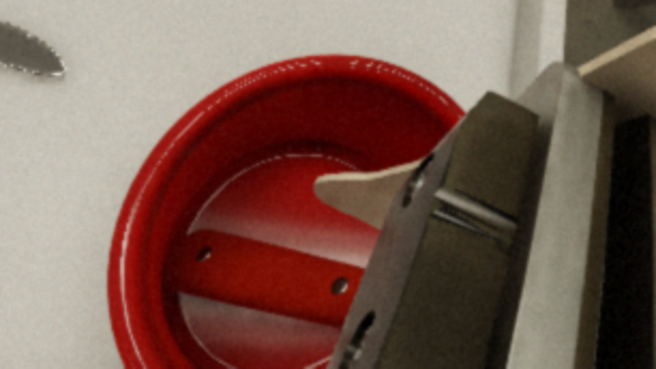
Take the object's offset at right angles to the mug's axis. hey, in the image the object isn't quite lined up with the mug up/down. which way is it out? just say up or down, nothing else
up
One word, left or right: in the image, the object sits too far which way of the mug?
right
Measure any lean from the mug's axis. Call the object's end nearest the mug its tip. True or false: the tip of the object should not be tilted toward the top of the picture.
True
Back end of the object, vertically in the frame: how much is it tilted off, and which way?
2°, down
